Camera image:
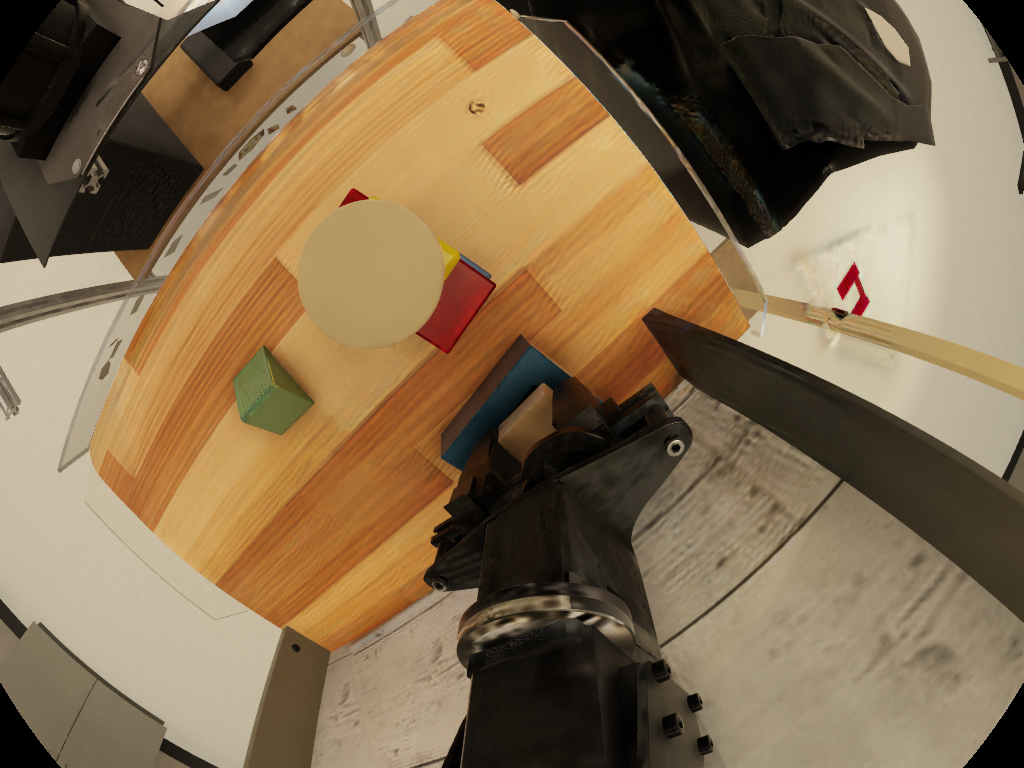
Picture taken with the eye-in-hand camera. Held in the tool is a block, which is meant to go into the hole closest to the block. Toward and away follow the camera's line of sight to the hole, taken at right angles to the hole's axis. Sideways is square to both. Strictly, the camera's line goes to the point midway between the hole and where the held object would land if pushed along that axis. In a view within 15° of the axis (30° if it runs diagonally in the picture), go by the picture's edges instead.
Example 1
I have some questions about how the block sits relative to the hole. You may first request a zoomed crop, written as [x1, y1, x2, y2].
[430, 350, 640, 560]
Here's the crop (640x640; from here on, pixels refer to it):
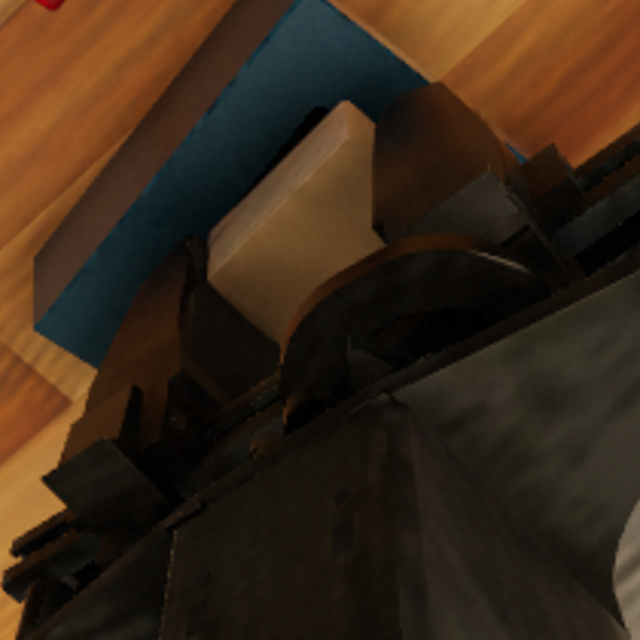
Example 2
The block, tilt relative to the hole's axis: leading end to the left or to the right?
Right
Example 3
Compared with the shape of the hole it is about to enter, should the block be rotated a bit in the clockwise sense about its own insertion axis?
No
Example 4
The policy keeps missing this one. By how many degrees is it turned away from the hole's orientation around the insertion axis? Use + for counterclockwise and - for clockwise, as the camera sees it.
-2°
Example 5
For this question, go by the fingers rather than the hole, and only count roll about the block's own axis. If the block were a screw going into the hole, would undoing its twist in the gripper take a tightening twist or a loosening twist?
It would take a tightening twist of 8 degrees.
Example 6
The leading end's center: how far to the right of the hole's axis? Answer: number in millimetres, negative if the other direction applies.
+3
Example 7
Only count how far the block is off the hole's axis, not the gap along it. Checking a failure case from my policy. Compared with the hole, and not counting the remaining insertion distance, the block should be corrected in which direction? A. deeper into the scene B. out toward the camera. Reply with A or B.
A
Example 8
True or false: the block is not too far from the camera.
True
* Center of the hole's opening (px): (330, 242)
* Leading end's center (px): (348, 228)
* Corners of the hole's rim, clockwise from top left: (318, 102), (470, 217), (340, 368), (184, 266)
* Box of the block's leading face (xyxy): [205, 95, 491, 348]
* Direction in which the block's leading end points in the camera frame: [0.03, -0.38, 0.92]
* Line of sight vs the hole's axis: 27°
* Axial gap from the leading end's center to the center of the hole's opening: 5 mm
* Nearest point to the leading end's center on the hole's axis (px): (338, 256)
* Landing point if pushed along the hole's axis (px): (340, 214)
